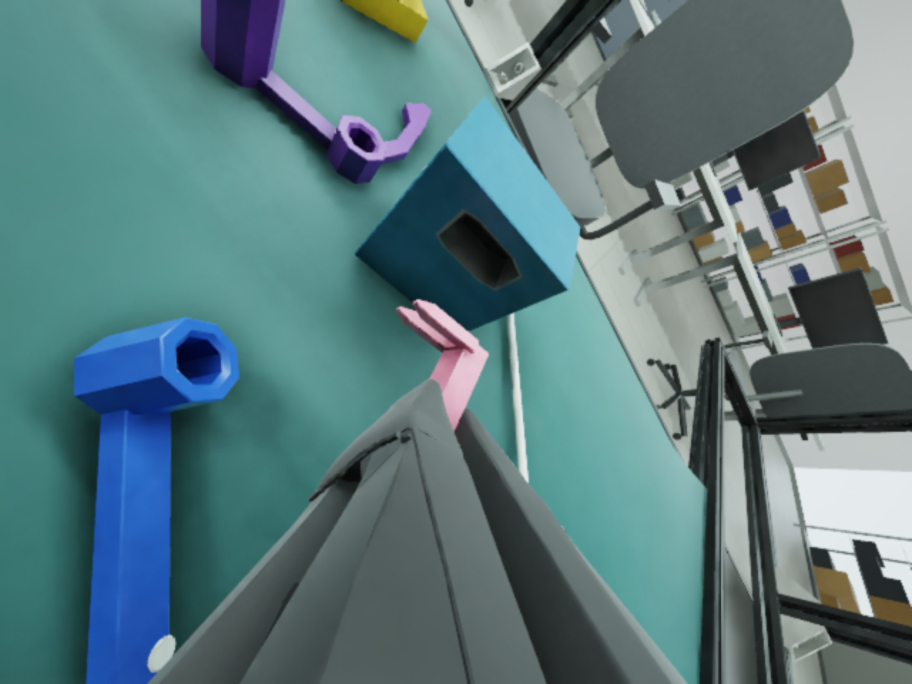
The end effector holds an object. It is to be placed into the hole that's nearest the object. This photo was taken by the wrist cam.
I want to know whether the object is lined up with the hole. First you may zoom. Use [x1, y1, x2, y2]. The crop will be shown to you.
[320, 140, 600, 420]
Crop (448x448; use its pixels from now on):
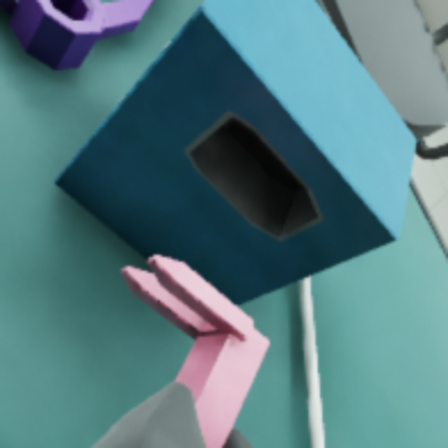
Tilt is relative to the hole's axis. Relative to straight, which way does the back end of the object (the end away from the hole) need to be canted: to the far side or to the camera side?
Camera side
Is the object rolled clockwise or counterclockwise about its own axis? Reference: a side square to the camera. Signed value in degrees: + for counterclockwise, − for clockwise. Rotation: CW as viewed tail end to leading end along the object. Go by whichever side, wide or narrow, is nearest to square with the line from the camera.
-26
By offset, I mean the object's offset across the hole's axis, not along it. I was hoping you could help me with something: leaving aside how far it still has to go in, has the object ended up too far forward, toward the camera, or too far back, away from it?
forward
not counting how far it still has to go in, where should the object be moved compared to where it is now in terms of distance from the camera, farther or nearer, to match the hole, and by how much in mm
farther, 2 mm
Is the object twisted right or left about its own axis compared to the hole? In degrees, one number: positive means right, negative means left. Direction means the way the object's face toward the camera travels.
1
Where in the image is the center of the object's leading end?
[200, 302]
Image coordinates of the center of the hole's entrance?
[256, 184]
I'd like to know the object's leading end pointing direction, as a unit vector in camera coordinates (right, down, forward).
[0.42, -0.83, 0.38]
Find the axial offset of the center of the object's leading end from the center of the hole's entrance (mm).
34 mm
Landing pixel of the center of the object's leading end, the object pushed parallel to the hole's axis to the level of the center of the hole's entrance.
[258, 176]
